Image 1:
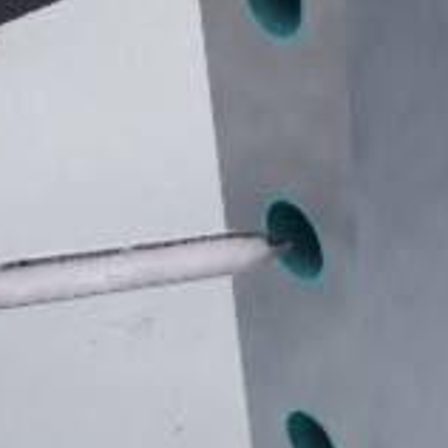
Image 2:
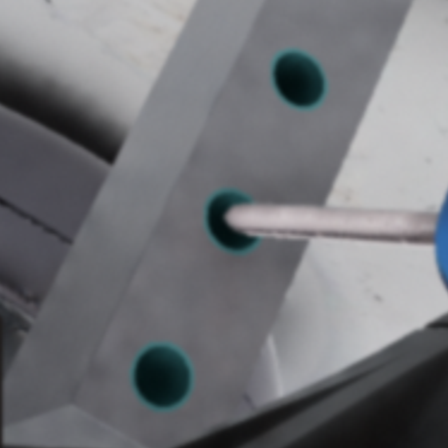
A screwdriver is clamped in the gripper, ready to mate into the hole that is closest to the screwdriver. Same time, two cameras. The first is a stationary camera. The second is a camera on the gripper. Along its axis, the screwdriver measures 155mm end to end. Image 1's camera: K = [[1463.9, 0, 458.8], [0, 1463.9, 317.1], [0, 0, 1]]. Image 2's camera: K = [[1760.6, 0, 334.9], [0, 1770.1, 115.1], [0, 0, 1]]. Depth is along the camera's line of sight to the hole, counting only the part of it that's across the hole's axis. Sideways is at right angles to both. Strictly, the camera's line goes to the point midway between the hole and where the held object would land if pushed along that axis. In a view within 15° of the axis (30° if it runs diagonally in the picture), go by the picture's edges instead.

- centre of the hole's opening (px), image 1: (294,240)
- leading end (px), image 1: (289,244)
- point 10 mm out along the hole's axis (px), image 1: (211,277)
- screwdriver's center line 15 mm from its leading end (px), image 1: (146,263)
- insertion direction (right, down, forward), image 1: [0.72, -0.38, 0.58]
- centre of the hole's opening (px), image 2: (234,220)
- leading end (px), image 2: (226,217)
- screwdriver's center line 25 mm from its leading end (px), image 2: (312,224)
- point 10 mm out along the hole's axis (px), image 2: (266,205)
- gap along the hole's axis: 2.1 mm
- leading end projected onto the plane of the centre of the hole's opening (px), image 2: (219,220)
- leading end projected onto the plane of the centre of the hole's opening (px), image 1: (305,237)

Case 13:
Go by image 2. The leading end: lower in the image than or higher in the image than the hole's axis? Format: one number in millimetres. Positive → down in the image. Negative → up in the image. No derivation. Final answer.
-0.9

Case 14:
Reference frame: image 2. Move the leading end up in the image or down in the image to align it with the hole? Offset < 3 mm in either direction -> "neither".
neither

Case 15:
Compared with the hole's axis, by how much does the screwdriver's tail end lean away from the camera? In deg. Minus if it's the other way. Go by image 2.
-6

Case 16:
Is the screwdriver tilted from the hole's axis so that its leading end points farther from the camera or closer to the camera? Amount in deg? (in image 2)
6 deg farther

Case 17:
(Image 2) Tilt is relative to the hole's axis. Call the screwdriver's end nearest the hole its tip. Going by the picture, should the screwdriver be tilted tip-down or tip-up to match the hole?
tip-down

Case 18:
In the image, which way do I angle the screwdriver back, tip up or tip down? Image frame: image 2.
Tip down

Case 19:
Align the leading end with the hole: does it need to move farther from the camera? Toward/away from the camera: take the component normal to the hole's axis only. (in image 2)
yes

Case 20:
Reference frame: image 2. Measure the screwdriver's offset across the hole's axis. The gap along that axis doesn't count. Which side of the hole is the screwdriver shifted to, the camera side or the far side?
The camera side, 2.1 mm.
